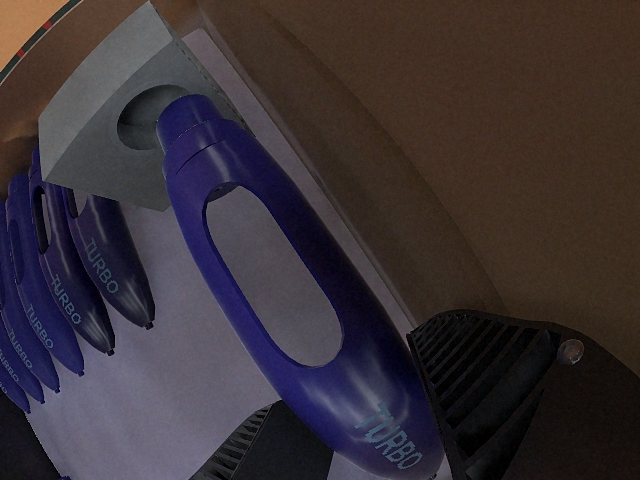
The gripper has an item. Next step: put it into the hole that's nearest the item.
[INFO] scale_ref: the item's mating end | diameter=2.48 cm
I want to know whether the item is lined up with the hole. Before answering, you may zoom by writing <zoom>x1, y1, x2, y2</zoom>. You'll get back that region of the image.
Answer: <zoom>10, 0, 340, 330</zoom>
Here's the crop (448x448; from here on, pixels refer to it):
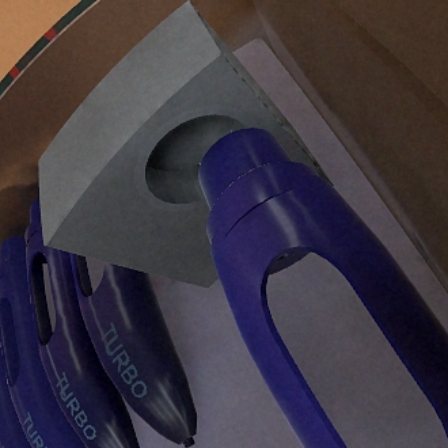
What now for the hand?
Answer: Shift the item 0.97 cm to the left and 0.47 cm nearer to the camera. Then push it straight in.
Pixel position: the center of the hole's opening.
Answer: (199, 162)
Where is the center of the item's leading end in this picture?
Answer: (238, 161)
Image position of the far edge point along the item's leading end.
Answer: (249, 186)
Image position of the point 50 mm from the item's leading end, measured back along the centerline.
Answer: (322, 307)
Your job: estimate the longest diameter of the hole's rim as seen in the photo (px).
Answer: 116 px
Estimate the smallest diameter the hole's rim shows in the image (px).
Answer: 78 px
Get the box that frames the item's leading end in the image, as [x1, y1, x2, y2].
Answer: [196, 125, 278, 193]
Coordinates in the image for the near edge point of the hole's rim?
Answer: (179, 124)
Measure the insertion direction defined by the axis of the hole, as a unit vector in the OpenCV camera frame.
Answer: [-0.56, -0.82, 0.13]
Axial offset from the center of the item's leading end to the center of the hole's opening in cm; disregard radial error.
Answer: 0.27 cm
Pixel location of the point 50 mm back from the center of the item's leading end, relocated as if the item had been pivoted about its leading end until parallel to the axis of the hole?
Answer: (323, 308)
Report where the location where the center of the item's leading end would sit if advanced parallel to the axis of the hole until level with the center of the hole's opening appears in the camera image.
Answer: (235, 155)
